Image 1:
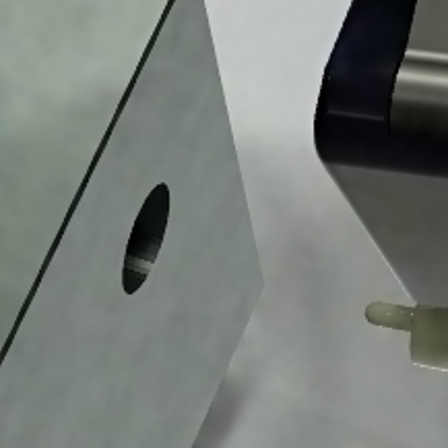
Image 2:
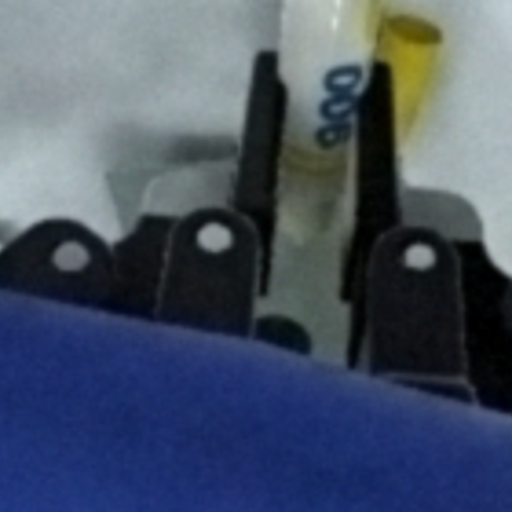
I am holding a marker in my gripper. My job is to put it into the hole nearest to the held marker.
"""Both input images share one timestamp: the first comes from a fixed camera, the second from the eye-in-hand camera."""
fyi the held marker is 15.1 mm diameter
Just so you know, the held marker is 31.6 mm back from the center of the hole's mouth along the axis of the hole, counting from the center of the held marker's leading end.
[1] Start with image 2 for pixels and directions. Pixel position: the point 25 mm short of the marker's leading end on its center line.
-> [312, 150]
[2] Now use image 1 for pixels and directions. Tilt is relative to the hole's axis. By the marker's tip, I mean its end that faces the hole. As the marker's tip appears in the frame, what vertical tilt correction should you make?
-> Tip tilted up
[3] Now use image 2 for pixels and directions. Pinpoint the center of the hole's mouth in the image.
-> [277, 341]
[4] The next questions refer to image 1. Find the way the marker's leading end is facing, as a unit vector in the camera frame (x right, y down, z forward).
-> [-0.91, -0.16, 0.37]
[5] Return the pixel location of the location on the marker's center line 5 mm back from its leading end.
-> [401, 318]
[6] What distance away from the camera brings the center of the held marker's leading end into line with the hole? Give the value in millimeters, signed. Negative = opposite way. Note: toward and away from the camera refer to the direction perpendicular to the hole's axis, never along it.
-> -1
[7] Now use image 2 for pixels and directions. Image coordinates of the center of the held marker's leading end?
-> [300, 241]
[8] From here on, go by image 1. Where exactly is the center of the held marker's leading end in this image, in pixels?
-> [365, 311]
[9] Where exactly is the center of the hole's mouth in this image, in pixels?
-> [146, 238]
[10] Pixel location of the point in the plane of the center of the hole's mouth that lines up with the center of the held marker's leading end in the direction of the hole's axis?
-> [147, 239]
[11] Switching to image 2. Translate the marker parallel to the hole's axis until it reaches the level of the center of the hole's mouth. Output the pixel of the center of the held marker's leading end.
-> [274, 339]
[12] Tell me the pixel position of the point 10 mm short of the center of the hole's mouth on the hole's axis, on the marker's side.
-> [284, 313]
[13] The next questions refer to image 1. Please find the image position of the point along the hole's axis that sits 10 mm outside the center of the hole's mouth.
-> [214, 261]
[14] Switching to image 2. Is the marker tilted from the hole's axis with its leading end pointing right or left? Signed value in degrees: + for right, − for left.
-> +4
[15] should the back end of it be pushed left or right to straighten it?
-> right
